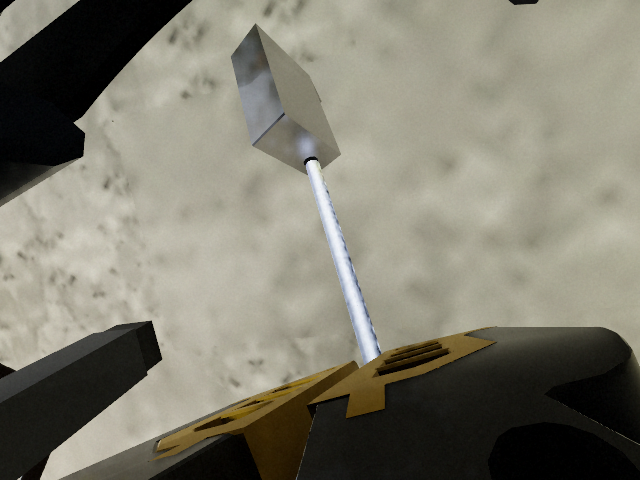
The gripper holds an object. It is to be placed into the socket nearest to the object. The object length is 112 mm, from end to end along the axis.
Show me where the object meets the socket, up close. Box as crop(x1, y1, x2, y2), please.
crop(280, 120, 390, 230)
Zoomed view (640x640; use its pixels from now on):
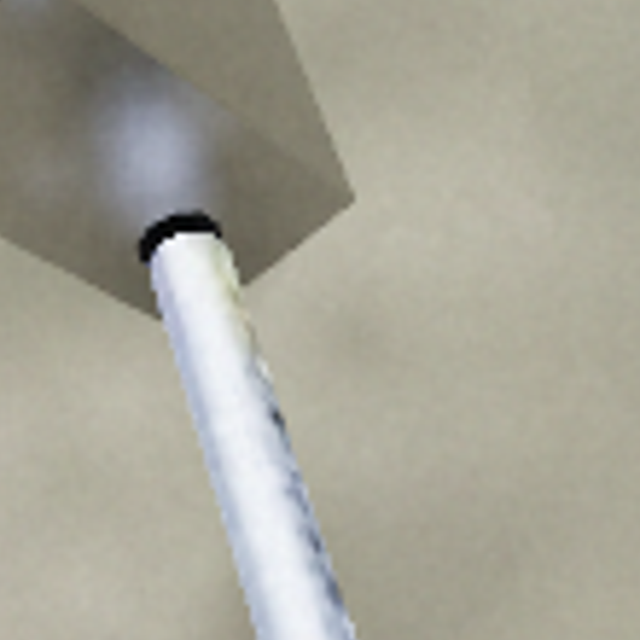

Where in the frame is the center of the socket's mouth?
[179, 243]

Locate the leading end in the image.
[187, 256]

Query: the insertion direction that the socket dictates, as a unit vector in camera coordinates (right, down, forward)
[-0.27, -0.88, 0.40]

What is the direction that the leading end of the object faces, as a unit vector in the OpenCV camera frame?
[-0.24, -0.86, 0.45]

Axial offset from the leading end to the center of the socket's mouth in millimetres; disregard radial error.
4.8 mm

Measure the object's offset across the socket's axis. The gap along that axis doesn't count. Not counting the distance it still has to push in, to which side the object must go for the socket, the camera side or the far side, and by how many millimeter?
To the far side, 4.1 mm.

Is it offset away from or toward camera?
Toward

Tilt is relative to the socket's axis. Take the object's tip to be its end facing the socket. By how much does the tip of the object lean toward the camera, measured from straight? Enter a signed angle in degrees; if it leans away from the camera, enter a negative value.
-4°

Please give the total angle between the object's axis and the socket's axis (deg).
4 deg
